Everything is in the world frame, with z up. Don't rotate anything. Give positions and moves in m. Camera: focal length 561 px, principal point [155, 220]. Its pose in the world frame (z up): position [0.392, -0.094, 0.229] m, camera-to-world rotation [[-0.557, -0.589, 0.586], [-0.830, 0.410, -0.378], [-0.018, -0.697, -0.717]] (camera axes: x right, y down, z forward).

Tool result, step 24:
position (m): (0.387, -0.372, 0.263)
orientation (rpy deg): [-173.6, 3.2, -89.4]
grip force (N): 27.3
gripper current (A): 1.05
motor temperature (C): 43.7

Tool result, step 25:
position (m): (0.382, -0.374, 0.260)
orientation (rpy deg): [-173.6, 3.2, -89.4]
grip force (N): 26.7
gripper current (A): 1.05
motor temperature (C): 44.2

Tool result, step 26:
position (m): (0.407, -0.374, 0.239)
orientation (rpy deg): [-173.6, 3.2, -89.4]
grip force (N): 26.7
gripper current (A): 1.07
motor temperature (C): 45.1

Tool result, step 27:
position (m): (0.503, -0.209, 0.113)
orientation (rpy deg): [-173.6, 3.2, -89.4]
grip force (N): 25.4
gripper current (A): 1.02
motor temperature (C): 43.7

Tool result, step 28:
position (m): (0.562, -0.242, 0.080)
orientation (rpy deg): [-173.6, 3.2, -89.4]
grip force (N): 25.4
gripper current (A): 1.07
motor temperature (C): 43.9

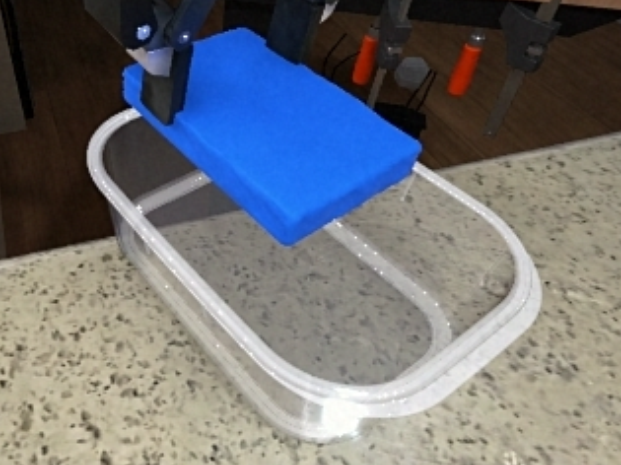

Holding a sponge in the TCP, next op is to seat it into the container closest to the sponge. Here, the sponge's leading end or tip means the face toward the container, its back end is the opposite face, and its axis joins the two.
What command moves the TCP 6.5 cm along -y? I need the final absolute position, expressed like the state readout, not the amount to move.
(0.562, -0.307, 0.080)
